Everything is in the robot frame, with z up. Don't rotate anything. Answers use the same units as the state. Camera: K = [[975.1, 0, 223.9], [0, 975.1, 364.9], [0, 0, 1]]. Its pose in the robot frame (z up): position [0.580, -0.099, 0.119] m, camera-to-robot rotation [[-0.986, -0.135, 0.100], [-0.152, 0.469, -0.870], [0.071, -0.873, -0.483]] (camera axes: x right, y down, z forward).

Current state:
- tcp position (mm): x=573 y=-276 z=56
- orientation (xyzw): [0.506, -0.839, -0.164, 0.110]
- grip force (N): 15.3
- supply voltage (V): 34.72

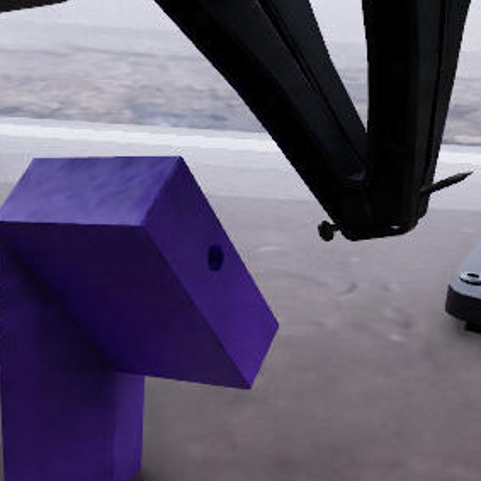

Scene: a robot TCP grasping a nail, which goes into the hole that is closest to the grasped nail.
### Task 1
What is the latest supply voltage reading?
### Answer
34.72 V
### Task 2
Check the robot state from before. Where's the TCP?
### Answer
x=573 y=-276 z=56
